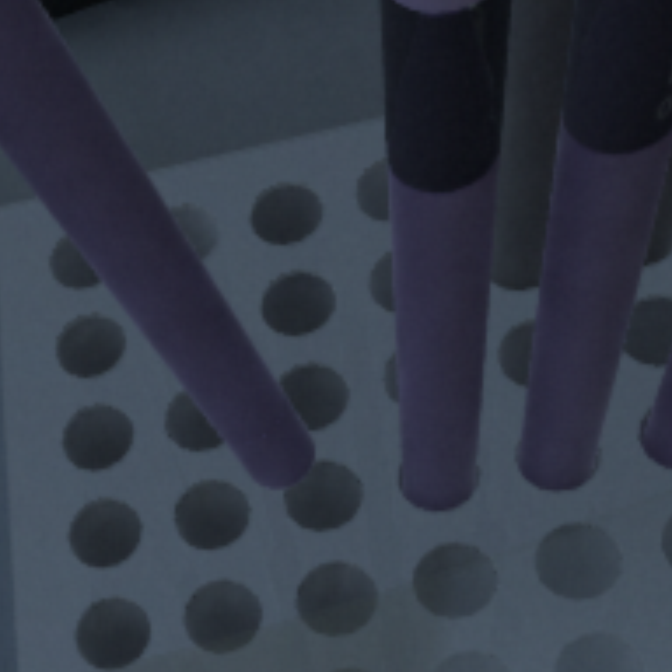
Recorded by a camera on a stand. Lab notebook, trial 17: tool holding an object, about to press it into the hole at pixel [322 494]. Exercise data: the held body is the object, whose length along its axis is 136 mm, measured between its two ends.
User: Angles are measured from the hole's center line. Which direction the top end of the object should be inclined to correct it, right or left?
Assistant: It should be inclined to the right.
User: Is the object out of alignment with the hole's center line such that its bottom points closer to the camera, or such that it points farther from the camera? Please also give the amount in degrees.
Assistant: Closer, 2°
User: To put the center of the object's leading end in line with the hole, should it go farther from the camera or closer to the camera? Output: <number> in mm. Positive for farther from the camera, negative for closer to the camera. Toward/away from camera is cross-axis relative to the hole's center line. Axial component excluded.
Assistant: -3.8
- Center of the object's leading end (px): (284, 461)
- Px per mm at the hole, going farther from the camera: 7.4
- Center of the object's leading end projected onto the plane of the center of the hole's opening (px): (287, 474)
